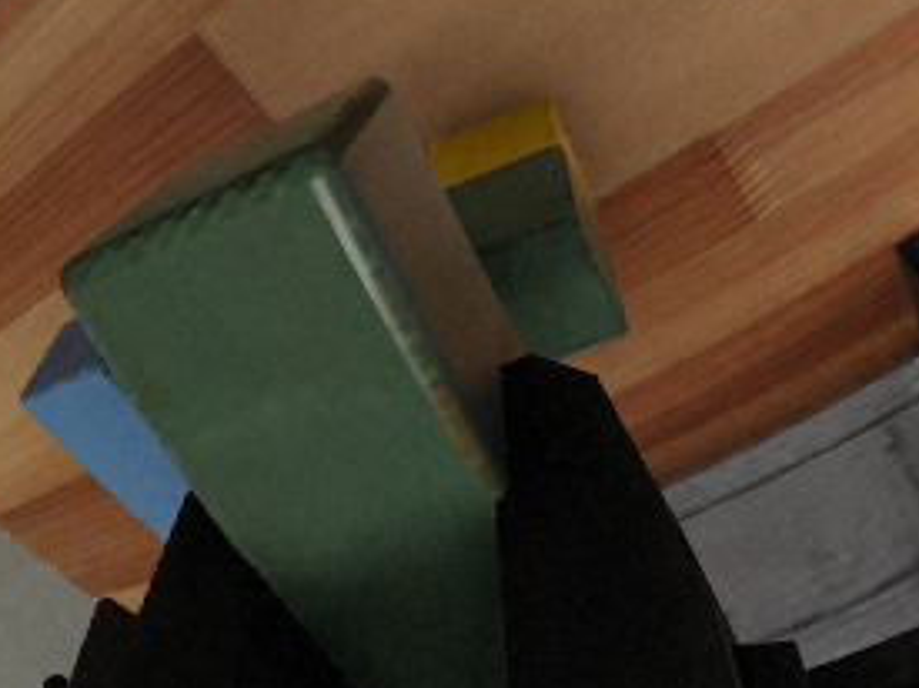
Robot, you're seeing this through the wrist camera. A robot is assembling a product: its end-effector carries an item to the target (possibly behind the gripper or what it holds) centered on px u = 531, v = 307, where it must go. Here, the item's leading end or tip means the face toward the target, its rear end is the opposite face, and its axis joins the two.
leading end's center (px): x=438, y=427
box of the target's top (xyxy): [418, 210, 637, 388]
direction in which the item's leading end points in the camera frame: [0.17, -0.30, 0.94]
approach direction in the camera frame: [0.09, -0.47, 0.88]
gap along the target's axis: 0.0430 m
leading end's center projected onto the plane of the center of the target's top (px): x=446, y=243

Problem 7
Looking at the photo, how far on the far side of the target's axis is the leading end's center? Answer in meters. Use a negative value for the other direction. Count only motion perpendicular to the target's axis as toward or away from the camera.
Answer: -0.0144

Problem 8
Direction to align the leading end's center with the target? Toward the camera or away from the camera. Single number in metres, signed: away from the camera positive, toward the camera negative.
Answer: 0.0144

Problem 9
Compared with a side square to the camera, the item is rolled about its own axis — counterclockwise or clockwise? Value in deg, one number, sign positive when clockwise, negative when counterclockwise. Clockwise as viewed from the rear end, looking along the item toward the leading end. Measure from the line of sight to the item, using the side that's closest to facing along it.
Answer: -35

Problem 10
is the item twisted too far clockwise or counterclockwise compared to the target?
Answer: clockwise

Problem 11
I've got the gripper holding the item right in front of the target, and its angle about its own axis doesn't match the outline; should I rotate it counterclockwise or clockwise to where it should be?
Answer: Rotate it 3° counterclockwise.

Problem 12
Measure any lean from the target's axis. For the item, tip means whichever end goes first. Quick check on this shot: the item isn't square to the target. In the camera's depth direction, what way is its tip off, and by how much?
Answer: Away from the camera, 11°

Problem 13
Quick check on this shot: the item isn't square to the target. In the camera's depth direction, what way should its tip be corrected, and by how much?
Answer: Toward the camera, 11°

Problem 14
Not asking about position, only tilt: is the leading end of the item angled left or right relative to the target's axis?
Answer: right

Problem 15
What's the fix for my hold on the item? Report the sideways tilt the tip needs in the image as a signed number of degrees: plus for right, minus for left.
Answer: -4°
